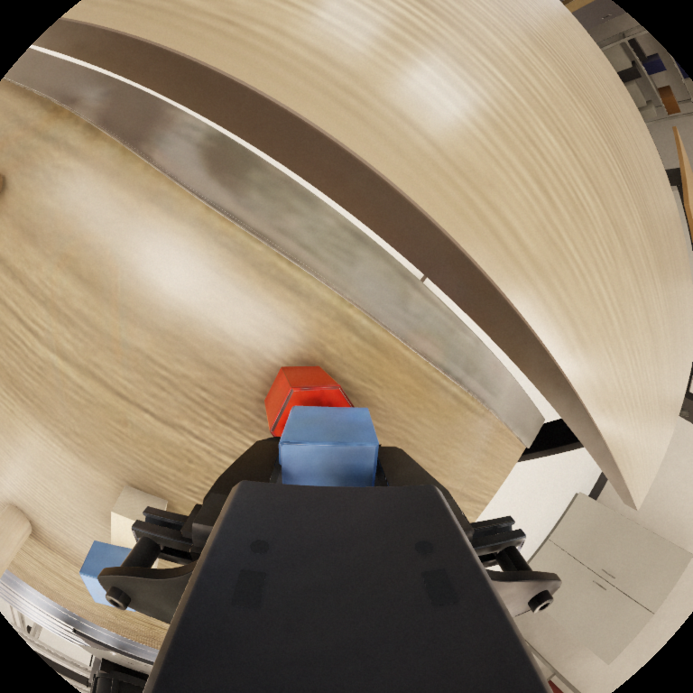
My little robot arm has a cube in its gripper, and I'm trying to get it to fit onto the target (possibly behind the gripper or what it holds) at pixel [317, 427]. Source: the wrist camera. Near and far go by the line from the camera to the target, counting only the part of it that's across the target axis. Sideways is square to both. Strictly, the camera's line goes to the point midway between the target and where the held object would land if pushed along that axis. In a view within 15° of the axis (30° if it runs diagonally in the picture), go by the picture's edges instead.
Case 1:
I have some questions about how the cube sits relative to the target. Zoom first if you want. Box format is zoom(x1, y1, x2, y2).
zoom(220, 350, 420, 550)
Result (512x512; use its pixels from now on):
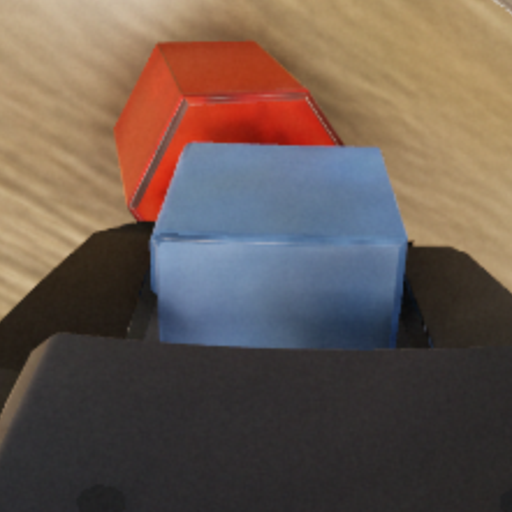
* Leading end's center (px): (278, 236)
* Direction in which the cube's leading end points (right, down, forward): [-0.05, -0.15, 0.99]
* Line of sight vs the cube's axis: 27.1°
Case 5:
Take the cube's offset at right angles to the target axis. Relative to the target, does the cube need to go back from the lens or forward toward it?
Back from the lens, 1.5 mm.
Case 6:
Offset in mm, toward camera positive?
1.5 mm
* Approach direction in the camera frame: [-0.31, -0.15, 0.94]
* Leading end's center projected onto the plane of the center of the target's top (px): (250, 189)
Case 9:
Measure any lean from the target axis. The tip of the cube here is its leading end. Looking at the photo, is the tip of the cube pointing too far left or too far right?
It's pointing too far right.
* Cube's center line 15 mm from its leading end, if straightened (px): (307, 285)
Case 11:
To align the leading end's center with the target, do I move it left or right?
Left
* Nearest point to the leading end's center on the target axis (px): (277, 246)
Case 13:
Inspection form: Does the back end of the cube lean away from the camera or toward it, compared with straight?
The back end leans 6.5° toward the camera.
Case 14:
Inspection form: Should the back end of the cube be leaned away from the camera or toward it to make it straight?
The back end should be leaned 6.5° away from the camera.
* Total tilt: 14.8°
